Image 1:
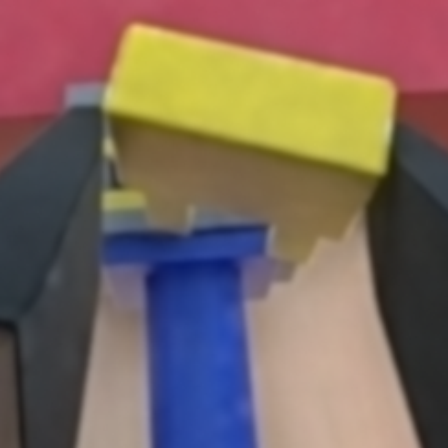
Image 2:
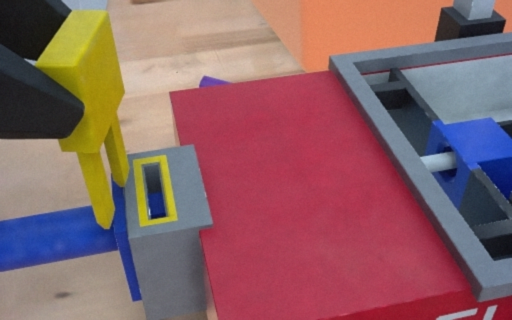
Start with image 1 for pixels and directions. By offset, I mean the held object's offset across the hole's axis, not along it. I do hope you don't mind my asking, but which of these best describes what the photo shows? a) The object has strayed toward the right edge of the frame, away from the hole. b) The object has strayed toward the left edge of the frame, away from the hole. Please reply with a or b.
a
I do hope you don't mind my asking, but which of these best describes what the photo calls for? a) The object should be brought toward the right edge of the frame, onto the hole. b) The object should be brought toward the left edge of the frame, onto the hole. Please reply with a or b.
b
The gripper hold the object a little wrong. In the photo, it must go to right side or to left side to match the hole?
Left side
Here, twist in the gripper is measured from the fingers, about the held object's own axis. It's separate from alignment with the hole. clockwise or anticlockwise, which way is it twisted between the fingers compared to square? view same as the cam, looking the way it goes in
clockwise
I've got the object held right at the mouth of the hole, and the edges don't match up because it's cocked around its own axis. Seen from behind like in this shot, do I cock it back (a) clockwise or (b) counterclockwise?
b
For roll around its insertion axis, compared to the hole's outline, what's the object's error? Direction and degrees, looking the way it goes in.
Clockwise 17°
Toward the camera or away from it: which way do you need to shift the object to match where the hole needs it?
Away
